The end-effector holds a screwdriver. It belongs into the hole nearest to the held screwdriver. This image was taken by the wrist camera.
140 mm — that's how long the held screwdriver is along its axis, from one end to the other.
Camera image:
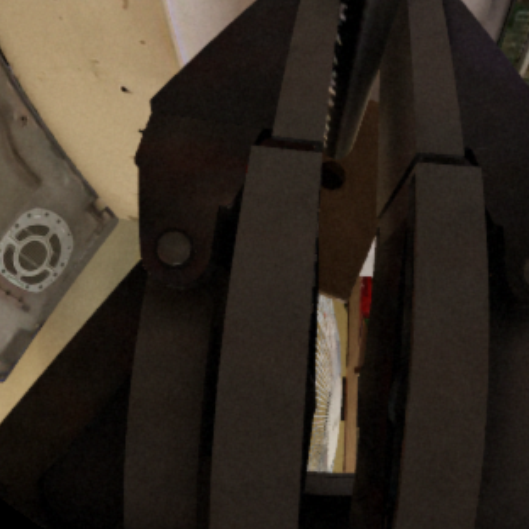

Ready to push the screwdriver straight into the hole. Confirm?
Yes. It's lined up and straight, so slide it straight in.
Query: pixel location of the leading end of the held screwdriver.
(336, 142)
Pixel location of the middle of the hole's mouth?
(331, 175)
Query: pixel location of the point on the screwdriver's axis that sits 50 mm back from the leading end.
(361, 24)
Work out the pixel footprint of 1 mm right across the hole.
2.8
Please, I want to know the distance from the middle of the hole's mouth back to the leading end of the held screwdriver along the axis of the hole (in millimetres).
28.8 mm
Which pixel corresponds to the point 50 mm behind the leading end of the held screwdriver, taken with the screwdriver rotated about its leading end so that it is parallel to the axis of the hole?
(356, 29)
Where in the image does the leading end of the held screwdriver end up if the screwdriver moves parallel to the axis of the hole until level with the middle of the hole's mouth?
(330, 175)
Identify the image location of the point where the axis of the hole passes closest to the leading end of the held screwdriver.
(337, 141)
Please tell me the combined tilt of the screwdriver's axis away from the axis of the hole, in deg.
2 degrees
